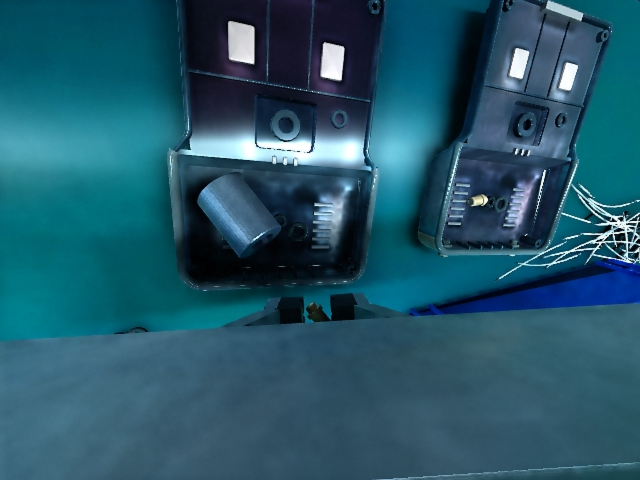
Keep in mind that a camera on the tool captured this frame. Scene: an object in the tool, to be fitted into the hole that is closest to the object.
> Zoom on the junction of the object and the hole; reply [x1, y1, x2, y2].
[210, 200, 360, 350]
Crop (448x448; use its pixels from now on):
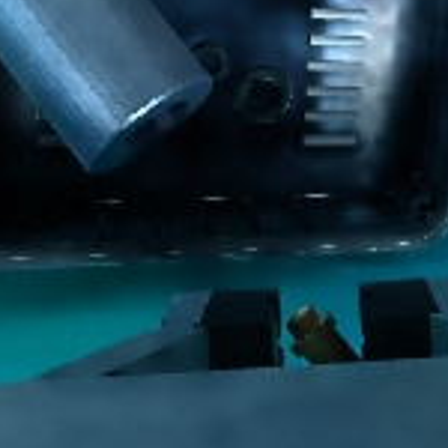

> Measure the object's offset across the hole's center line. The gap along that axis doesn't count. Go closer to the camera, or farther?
Closer.

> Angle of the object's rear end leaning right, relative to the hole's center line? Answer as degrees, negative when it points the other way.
+1.2

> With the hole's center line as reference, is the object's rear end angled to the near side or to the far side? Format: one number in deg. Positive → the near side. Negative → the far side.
-2.4
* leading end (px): (296, 314)
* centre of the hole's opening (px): (153, 127)
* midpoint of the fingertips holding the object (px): (321, 330)
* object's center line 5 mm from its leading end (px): (317, 340)
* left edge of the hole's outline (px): (118, 153)
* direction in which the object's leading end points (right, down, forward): [-0.64, -0.77, 0.03]
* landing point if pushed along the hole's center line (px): (154, 134)
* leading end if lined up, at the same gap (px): (301, 314)
